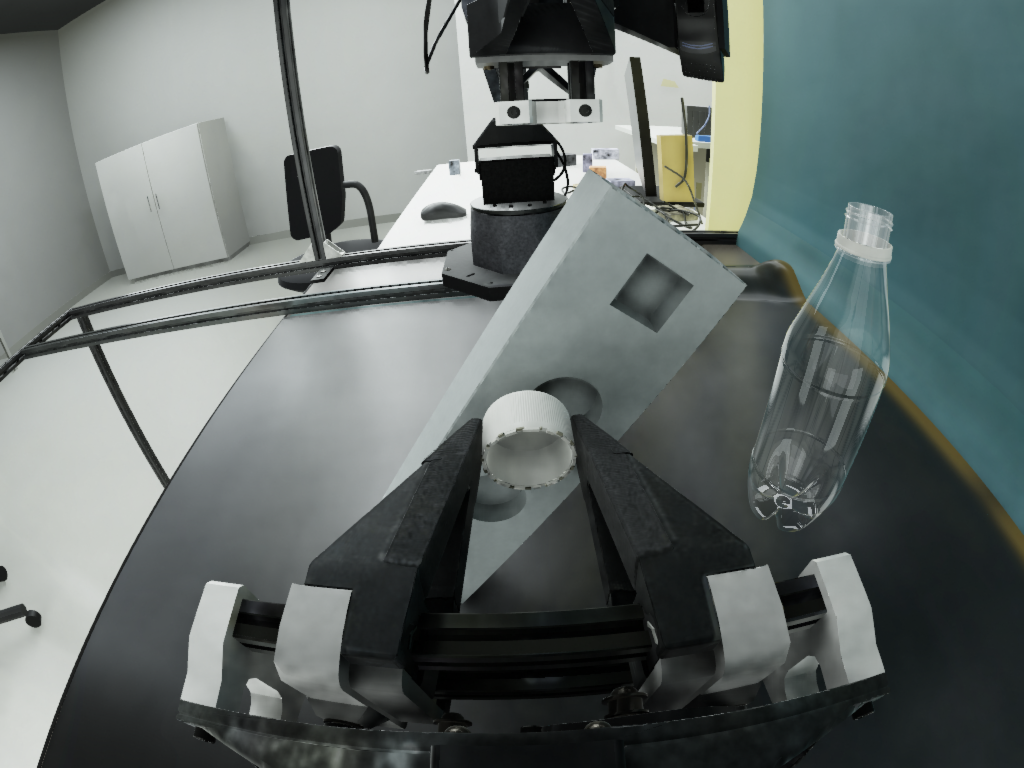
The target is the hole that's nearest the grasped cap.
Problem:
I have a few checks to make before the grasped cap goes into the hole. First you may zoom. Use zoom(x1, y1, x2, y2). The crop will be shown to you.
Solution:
zoom(280, 250, 590, 560)
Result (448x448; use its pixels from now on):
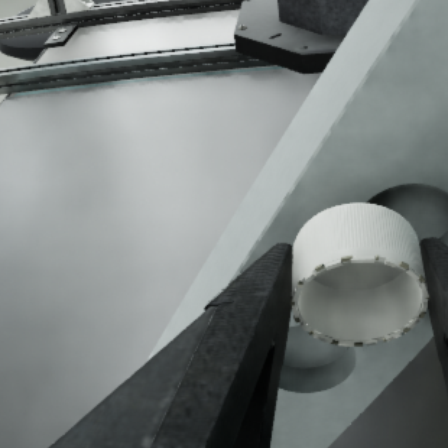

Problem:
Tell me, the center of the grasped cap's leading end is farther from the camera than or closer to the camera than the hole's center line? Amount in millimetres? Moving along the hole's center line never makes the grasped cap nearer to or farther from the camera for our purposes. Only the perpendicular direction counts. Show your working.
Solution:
Leading end at [355, 246], hole at [409, 232]
Gap along the axis ≈ 16.3 mm
Pushed straight in, it lands at [350, 207]
Its miss has a component of 34.8 px closer to the camera
Scale that way ≈ 3.09 px/mm
Offset = 34.8 / 3.09 = 11.3 mm
Answer: Closer, 11.3 mm

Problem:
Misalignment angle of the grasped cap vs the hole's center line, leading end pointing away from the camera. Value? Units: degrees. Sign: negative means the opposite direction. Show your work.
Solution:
If it were straight, the grasped cap would be seen about 38° from end-on
It's seen about 46° from end-on
Its rear end leans 46 - 38 = 8° farther from the camera, so its leading end points closer to the camera
Answer: -8

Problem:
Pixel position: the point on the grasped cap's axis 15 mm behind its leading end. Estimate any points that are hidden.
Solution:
[359, 294]

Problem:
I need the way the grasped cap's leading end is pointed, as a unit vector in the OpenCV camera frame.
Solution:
[-0.04, -0.66, 0.75]

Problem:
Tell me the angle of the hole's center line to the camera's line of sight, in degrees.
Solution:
38°

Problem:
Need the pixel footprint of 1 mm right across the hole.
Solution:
3.8

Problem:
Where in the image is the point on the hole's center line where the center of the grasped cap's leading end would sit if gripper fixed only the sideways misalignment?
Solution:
[417, 272]
